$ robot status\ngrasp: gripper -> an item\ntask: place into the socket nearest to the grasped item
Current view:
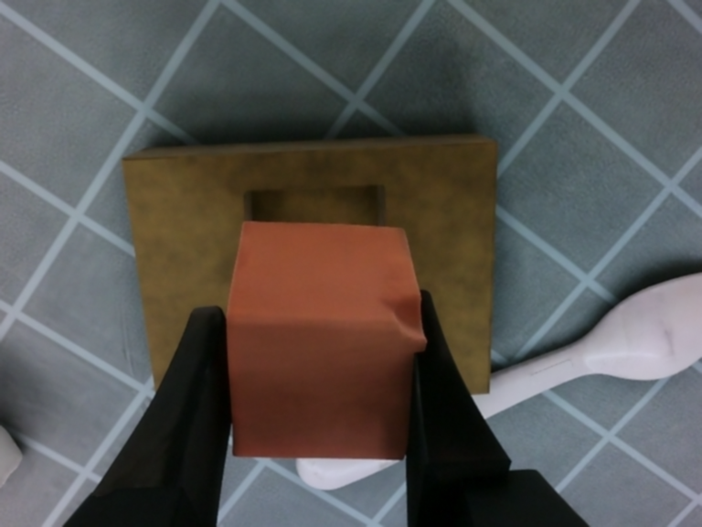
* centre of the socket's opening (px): (316, 255)
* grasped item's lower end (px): (317, 288)
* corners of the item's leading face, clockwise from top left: (238, 217), (404, 226), (385, 350), (239, 344)
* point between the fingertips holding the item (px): (317, 320)
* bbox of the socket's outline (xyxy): [239, 184, 388, 324]
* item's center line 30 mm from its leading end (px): (318, 378)
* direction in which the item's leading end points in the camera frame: [-0.05, -0.54, 0.84]
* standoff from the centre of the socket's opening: 26.6 mm
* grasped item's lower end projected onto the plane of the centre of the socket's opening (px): (316, 256)

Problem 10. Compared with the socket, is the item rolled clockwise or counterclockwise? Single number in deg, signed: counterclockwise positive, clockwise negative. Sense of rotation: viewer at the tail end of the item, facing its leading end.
-6

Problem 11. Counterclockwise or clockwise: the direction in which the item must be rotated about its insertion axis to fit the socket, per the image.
counterclockwise

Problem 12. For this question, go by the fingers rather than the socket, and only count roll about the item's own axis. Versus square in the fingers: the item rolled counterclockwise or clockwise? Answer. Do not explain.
clockwise

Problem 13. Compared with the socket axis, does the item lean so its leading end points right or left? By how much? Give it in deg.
right, 1°

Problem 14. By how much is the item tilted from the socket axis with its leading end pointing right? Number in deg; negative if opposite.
1

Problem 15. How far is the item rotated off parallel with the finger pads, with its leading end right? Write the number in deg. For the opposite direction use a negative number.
0

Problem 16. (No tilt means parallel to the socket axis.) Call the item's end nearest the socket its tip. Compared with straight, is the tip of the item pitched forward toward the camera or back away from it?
The tip is pitched forward toward the camera.
